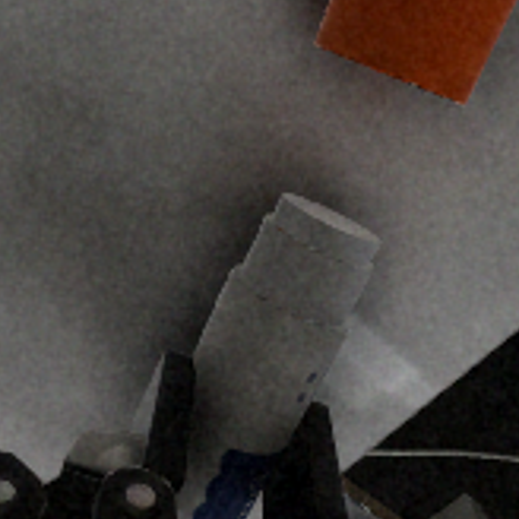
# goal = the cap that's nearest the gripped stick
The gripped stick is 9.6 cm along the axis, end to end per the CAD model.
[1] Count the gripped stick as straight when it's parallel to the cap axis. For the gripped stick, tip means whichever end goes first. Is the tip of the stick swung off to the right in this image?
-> Yes.
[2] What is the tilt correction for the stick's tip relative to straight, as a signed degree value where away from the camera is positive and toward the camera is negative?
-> -5.3°
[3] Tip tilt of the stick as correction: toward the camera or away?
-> As correction, the tip should be tilted 5.3° toward the camera.
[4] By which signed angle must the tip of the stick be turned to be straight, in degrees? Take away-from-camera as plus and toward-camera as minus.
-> -5.3°
